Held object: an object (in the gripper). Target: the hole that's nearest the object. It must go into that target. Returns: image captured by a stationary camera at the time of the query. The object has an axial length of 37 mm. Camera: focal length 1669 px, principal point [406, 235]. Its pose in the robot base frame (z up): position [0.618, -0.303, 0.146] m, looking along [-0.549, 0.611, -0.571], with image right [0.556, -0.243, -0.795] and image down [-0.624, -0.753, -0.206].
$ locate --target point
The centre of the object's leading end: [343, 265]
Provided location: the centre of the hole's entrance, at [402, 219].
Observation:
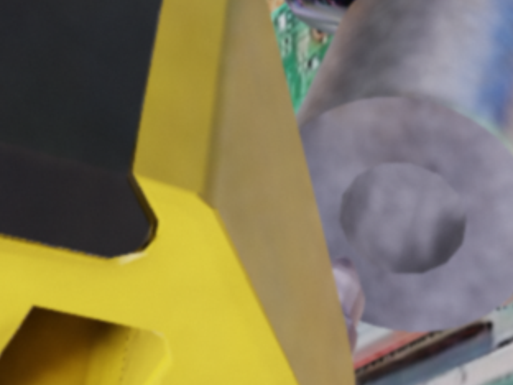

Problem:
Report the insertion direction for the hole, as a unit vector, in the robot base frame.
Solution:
[-0.03, 0.87, -0.50]
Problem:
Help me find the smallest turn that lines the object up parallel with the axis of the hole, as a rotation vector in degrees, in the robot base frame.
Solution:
[0, -1, -1]
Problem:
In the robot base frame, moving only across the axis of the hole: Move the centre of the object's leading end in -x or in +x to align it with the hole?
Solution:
+x
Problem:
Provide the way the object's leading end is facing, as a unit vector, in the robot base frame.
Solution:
[-0.06, 0.86, -0.50]
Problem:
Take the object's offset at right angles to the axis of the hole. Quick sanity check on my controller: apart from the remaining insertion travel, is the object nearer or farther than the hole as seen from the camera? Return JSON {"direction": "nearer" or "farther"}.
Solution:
{"direction": "farther"}
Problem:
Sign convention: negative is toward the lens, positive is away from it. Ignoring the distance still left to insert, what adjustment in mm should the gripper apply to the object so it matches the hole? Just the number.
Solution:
-2
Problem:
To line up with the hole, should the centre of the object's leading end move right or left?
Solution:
right
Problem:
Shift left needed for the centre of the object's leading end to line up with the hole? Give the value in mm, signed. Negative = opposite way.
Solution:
-4
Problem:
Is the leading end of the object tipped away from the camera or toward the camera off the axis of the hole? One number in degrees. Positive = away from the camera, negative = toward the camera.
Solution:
1
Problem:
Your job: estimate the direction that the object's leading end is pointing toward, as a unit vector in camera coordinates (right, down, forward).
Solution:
[0.16, -0.51, 0.84]
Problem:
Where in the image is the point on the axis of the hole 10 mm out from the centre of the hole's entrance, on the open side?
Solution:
[382, 279]
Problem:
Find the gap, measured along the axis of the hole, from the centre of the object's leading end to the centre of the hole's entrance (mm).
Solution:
7
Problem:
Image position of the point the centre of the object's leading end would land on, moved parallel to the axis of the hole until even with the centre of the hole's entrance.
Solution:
[358, 225]
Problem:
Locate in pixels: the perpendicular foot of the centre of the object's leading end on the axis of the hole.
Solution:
[389, 259]
